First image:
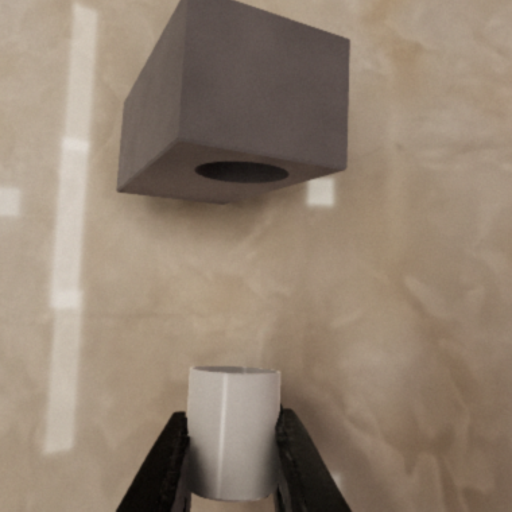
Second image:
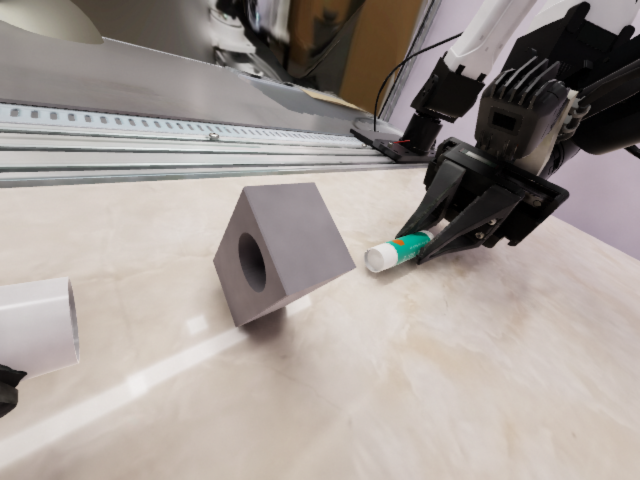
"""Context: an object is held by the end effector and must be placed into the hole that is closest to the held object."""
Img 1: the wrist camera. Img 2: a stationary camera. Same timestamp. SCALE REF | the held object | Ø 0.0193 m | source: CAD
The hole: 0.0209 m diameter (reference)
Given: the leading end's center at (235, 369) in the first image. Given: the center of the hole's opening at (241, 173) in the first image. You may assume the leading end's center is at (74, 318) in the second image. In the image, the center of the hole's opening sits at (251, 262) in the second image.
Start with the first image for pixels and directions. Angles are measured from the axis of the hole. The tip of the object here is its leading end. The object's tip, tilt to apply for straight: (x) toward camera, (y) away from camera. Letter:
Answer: x

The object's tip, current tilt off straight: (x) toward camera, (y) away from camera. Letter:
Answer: y
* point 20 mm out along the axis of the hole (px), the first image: (237, 263)
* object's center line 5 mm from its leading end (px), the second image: (39, 326)

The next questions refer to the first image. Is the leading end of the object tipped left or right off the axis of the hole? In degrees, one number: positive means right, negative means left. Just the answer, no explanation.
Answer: -1
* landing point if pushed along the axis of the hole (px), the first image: (245, 174)

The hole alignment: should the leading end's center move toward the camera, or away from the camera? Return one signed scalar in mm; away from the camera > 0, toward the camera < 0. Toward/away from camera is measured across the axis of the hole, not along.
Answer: -1.5
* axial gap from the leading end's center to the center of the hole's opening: 42.5 mm
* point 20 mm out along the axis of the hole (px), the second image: (184, 281)
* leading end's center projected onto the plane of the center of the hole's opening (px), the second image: (251, 267)
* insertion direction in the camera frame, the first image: [0.05, -0.99, 0.11]

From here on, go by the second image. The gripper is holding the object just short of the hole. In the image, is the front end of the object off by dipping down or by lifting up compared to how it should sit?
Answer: down

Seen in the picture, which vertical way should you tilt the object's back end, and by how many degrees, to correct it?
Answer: Down, 5°
